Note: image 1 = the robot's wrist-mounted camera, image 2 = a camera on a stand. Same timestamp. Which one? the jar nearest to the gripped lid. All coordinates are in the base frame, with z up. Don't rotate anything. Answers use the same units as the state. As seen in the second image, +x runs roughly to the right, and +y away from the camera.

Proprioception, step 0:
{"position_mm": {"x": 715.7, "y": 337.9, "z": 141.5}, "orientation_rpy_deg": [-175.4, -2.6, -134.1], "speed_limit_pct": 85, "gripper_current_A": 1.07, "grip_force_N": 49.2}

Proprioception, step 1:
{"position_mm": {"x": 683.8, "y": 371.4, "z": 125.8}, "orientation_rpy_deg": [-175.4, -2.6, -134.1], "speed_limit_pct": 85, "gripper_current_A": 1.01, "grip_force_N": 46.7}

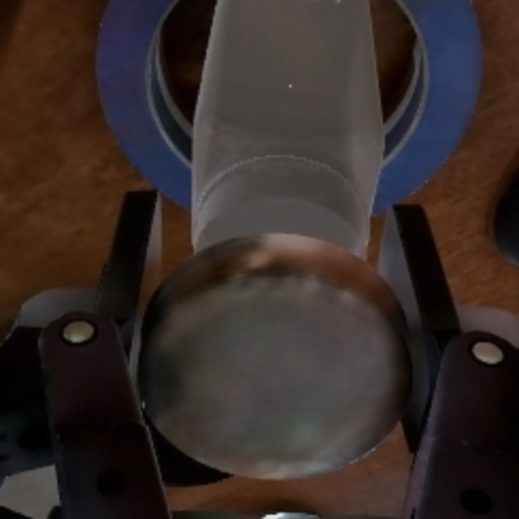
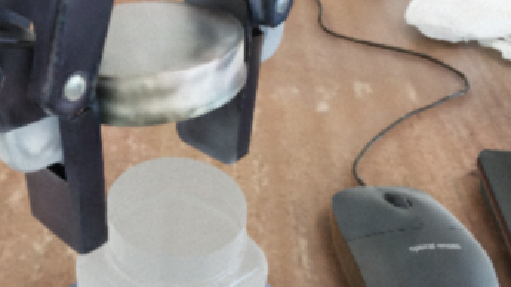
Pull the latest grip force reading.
46.7 N
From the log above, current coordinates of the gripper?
{"x": 683.8, "y": 371.4, "z": 125.8}
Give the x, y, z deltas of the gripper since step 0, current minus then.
{"x": -31.9, "y": 33.5, "z": -15.7}
